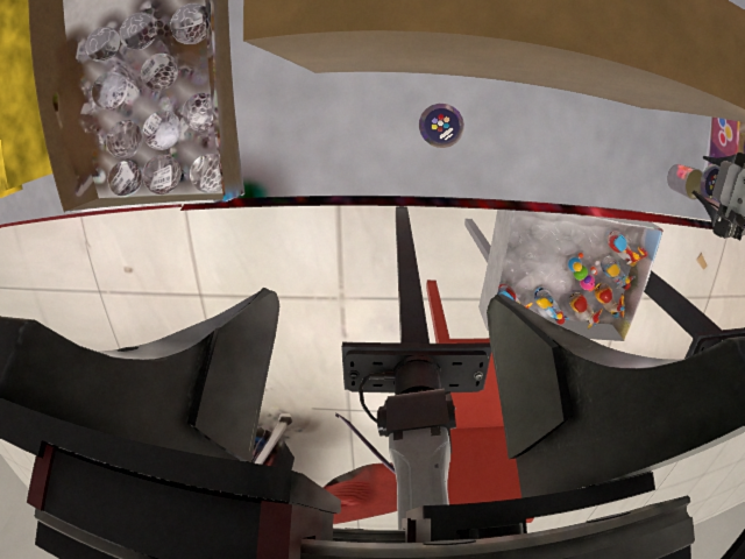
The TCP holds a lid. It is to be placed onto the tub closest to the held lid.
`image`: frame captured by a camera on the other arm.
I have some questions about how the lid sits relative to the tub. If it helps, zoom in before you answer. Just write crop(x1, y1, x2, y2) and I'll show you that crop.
crop(625, 110, 745, 230)
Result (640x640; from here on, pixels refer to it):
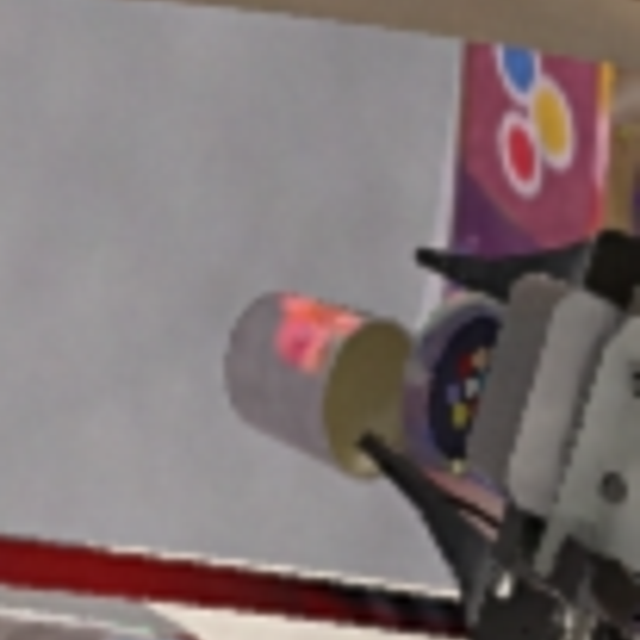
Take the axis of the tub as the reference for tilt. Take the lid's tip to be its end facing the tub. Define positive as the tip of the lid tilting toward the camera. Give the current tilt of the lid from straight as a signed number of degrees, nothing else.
4.4
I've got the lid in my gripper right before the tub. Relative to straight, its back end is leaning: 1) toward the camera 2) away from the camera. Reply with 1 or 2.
2
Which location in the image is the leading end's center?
(459, 382)
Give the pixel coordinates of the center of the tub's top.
(376, 401)
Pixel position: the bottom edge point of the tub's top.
(364, 453)
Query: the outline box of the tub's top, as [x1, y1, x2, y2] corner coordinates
[341, 347, 411, 454]
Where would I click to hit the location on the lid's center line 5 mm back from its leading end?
(472, 389)
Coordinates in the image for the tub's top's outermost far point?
(409, 412)
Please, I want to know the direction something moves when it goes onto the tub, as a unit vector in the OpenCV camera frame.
[0.04, -0.43, 0.90]
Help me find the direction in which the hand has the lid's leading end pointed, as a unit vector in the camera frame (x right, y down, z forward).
[-0.03, -0.50, 0.86]
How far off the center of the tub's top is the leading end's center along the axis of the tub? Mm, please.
29 mm
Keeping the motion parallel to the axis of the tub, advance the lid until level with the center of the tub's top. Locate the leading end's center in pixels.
(386, 356)
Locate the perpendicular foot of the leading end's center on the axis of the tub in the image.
(448, 429)
